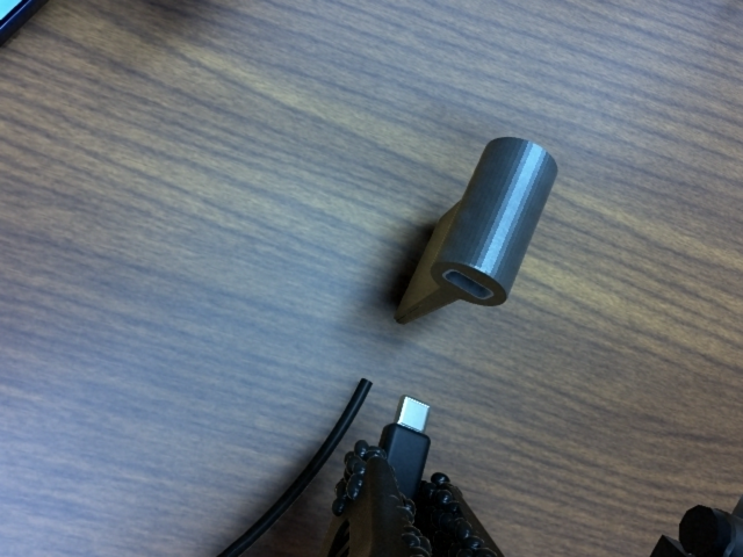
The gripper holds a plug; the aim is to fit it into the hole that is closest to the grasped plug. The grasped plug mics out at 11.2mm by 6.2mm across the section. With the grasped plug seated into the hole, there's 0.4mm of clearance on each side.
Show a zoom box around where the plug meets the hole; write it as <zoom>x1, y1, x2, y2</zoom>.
<zoom>250, 200, 550, 500</zoom>
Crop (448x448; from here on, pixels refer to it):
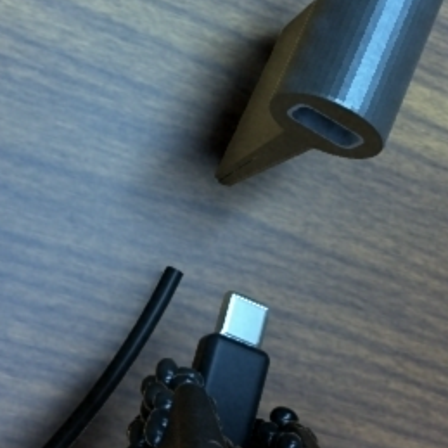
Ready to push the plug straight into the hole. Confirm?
Not yet. Tilt the plug's rear end 8° to the left, pivoting on its leading end. Turn it 2° anticlockwise, as seen from its rear end. Move the plug 1.8 mm away from the viewer. Then guide it straight in.
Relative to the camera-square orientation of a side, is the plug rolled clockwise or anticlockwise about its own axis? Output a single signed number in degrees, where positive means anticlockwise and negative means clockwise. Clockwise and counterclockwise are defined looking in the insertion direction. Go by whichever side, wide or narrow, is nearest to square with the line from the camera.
-22
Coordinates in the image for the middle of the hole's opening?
(325, 126)
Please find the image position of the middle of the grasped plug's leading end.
(249, 297)
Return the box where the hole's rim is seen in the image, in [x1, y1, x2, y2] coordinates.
[287, 104, 363, 148]
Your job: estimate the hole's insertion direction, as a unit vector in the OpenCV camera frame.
[0.41, -0.83, 0.37]
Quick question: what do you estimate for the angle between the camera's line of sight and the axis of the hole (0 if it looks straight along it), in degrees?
65°
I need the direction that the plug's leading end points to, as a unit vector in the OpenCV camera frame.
[0.28, -0.86, 0.42]
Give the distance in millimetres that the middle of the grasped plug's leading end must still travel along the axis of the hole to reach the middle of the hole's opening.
33.7 mm
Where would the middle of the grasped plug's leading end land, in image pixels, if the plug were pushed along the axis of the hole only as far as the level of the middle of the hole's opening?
(324, 122)
